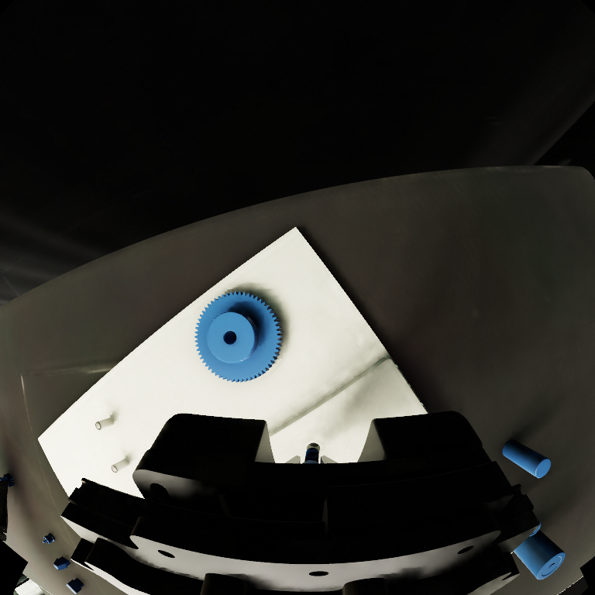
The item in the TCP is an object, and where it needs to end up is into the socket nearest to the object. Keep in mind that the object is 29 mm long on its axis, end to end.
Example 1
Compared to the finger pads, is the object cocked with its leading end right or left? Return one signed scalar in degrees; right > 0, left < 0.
4
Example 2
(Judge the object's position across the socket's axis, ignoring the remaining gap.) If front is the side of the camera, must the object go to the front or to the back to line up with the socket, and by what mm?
To the back, 2 mm.
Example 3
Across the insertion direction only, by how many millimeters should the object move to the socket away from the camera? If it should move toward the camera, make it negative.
+2 mm
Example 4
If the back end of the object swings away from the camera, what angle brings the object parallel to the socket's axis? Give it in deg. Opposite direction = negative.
-4
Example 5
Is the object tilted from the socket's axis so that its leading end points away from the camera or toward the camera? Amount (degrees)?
toward, 4°
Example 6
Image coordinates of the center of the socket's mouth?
[313, 448]
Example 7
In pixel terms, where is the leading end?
[312, 452]
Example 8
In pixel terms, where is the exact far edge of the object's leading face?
[311, 458]
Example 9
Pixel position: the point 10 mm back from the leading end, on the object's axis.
[311, 460]
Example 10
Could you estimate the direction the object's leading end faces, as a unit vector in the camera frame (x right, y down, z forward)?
[0.10, 0.05, 0.99]
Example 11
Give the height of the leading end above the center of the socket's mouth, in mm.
12 mm
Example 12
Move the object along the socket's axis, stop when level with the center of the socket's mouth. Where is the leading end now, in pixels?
[313, 445]
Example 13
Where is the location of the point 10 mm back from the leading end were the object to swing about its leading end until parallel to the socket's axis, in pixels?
[311, 459]
